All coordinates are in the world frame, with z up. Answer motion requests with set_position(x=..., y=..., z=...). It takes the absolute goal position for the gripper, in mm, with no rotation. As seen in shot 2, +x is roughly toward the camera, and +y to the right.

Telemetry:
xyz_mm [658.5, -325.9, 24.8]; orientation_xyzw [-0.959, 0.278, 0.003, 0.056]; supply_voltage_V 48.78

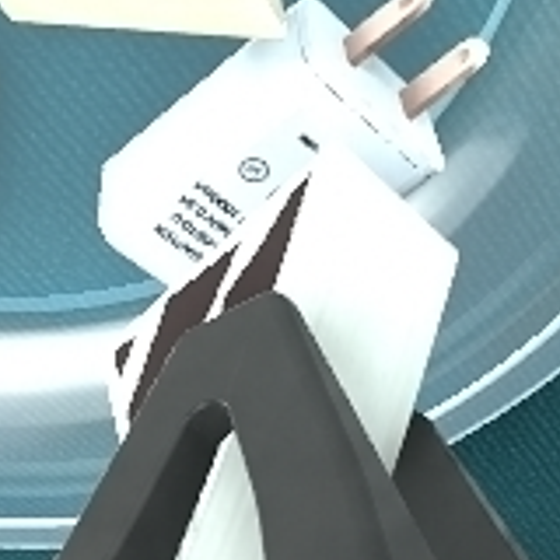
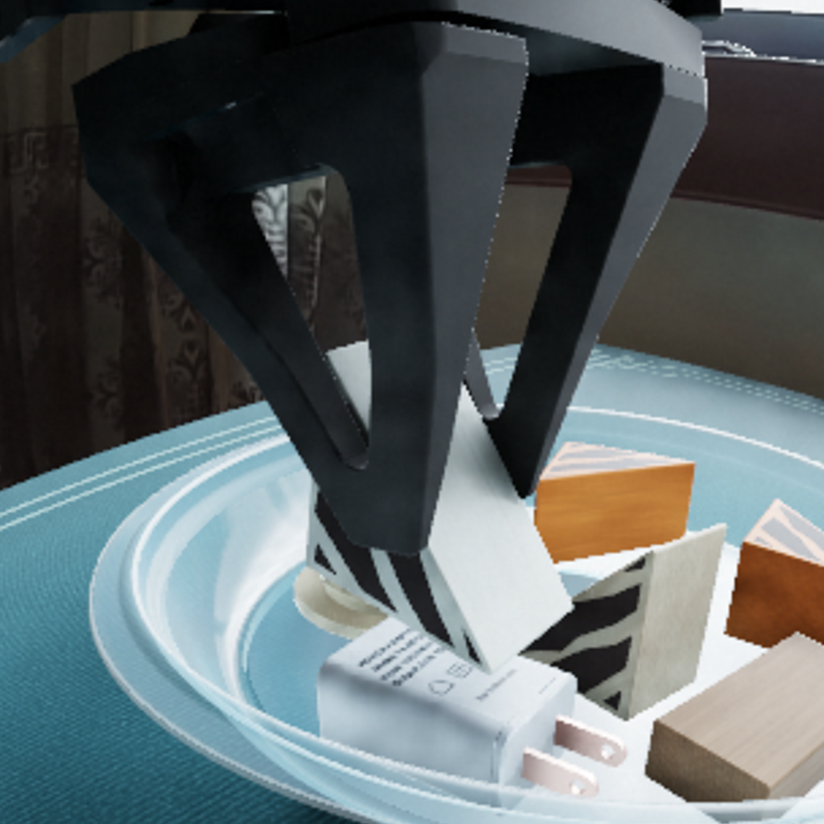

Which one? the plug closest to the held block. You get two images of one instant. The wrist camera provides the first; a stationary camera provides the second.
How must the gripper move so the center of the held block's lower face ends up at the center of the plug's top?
set_position(x=657.6, y=-324.4, z=7.6)
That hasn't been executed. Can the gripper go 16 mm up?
set_position(x=658.5, y=-325.9, z=40.8)
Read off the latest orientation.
[-0.959, 0.278, 0.003, 0.056]
